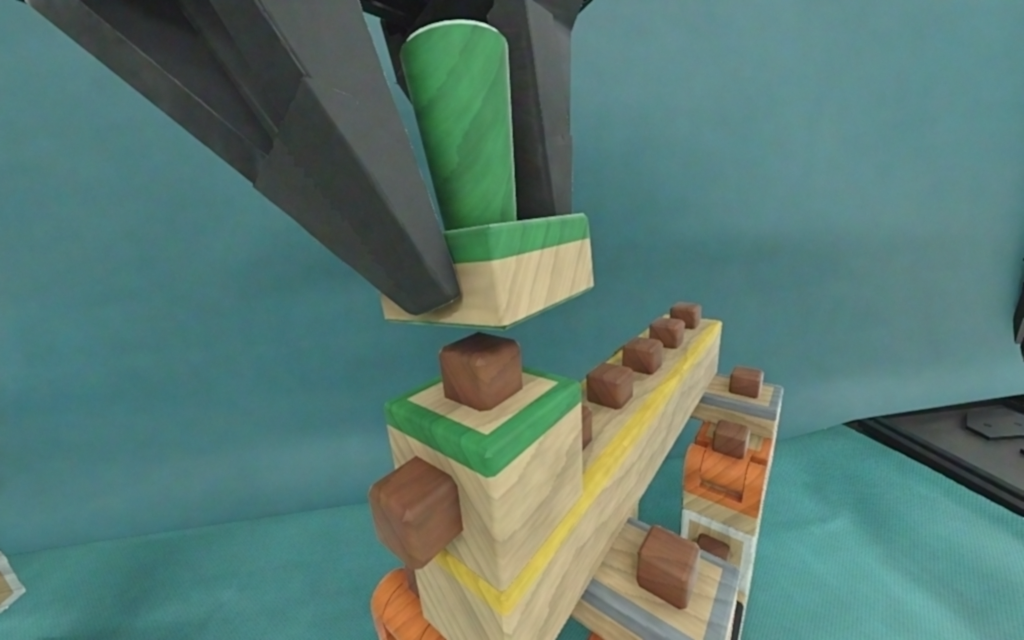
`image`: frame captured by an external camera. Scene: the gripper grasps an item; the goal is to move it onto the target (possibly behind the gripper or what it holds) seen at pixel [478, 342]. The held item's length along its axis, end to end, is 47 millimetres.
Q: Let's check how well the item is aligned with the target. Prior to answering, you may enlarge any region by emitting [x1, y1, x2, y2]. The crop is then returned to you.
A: [290, 40, 690, 440]
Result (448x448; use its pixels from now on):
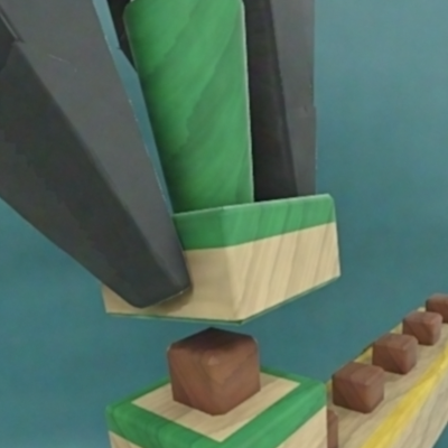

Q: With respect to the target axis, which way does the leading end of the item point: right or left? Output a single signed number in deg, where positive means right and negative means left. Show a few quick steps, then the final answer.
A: Leading end at (227, 297)
30 mm back along its center line: (200, 123)
If it were straight, that would be at (211, 120)
The difference has a component of 11.1 px left
At about 6.06 px/mm, that's 11.1 / 6.06 = 1.8 mm
Its rear end leans asin(1.8 / 30) = 3° that way, so its leading end points right
=> 3

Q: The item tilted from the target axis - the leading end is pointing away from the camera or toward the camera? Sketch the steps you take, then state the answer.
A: Leading end at (227, 297)
30 mm back along its center line: (200, 123)
If it were straight, that would be at (211, 120)
The difference has a component of 1.7 px away from the camera
At about 0.89 px/mm, that's 1.7 / 0.89 = 1.9 mm
Its rear end leans asin(1.9 / 30) = 4° that way, so its leading end points toward the camera
=> toward

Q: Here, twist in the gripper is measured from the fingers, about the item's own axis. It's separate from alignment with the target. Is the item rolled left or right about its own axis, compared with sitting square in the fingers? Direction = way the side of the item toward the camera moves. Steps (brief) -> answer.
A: Across its leading end, its midline runs from (169, 296) to (300, 299)
Square in the fingers, that would run from (171, 295) to (299, 300)
So it's rolled about 2° right
=> right

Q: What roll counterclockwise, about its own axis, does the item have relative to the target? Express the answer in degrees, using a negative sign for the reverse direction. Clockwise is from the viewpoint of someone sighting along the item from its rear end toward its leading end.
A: 2

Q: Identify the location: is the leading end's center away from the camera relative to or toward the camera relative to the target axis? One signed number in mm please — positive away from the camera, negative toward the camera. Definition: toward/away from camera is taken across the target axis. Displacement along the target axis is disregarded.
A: 0.6

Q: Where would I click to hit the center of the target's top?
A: (211, 339)

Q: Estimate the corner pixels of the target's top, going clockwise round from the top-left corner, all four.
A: (163, 344), (210, 324), (259, 334), (212, 357)

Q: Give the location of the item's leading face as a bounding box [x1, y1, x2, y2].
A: [104, 278, 343, 328]

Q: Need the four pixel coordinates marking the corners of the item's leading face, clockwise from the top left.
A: (104, 317), (219, 280), (343, 278), (240, 328)

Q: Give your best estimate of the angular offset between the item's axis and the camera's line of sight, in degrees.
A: 79°

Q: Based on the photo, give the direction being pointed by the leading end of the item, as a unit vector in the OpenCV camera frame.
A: [0.14, 0.96, 0.24]

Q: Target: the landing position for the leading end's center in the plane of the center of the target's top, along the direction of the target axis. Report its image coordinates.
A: (230, 336)

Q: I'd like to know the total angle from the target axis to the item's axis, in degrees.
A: 5°
